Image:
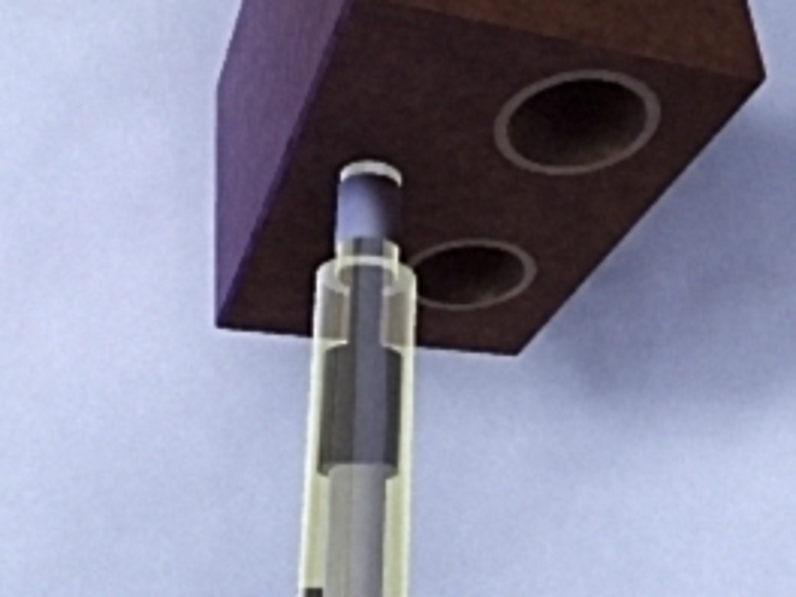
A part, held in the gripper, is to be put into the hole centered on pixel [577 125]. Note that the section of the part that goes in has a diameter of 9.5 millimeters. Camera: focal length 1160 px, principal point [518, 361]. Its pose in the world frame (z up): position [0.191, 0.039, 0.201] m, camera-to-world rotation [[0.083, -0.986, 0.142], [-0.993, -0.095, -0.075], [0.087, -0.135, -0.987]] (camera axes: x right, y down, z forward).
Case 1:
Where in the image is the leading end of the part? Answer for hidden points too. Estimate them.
[370, 176]
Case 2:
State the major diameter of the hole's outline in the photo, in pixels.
143 px
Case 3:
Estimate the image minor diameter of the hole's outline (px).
86 px
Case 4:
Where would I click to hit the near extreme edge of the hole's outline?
[578, 79]
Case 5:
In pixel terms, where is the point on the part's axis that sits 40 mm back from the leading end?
[354, 568]
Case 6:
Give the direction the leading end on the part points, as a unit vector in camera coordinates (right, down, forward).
[-0.01, -0.93, 0.36]
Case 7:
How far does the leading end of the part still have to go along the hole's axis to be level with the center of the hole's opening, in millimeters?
2.0 mm
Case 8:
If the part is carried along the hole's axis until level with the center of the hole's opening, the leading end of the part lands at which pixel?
[369, 160]
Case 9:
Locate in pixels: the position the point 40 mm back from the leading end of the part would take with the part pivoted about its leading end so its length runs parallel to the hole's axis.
[395, 557]
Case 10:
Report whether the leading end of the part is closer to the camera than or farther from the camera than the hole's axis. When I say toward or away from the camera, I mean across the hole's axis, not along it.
farther
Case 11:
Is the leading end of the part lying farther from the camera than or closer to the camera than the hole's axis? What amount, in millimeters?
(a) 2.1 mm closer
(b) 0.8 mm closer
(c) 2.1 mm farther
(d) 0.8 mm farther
c
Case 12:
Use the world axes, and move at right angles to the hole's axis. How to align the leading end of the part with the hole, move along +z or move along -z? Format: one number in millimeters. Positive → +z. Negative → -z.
3.8
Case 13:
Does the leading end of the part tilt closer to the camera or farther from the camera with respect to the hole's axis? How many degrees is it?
closer, 4°
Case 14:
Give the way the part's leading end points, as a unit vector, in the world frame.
[0.97, 0.07, -0.23]
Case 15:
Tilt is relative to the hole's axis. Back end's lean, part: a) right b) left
b
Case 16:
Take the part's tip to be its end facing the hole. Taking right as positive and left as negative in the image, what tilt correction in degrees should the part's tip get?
-6°
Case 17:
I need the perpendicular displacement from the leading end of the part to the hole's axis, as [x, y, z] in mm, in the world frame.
[4.8, -20.6, 3.8]
